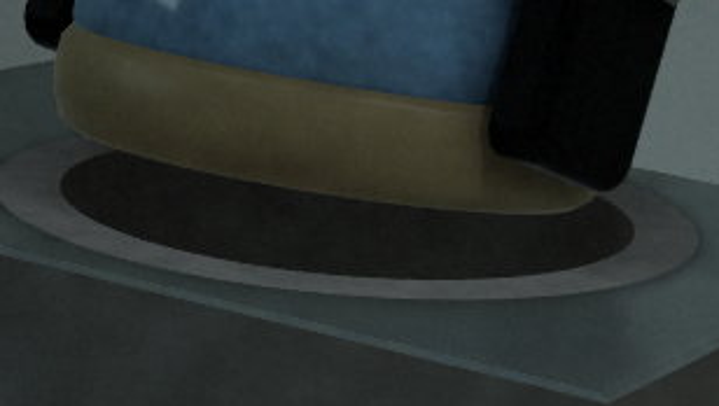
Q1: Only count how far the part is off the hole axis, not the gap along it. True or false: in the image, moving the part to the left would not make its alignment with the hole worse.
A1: False
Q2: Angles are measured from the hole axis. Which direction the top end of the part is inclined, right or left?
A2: It is inclined to the right.
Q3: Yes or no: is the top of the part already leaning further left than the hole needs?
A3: no
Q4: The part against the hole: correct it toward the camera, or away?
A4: toward the camera
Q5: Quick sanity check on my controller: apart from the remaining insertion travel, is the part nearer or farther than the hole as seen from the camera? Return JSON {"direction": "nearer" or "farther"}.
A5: {"direction": "farther"}
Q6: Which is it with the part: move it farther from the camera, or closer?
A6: Move it closer to the camera, 2.3 mm.
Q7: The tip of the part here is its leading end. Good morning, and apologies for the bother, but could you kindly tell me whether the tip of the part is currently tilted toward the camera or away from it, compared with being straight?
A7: Toward
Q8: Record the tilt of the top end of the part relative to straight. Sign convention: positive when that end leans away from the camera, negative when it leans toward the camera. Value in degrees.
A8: 6°
